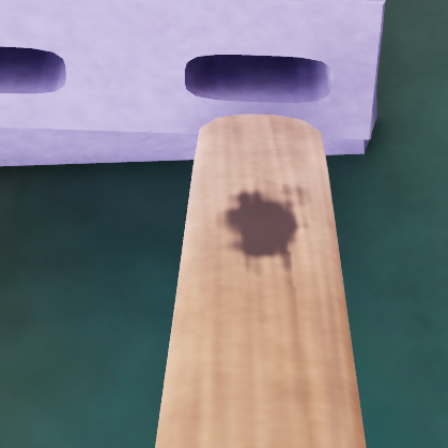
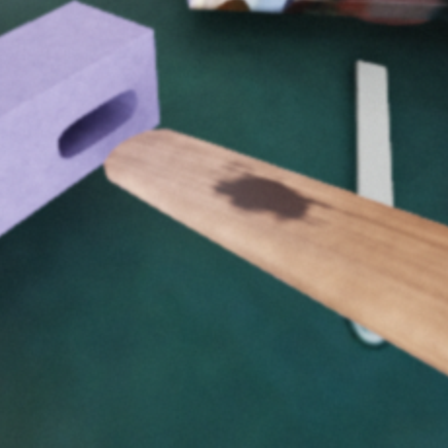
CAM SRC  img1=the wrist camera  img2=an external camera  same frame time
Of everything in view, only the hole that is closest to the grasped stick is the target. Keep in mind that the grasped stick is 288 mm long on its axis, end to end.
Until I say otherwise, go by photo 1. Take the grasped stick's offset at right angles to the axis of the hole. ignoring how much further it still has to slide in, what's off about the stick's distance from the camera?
it's too far
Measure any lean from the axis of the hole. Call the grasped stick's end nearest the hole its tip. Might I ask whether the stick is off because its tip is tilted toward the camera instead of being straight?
No
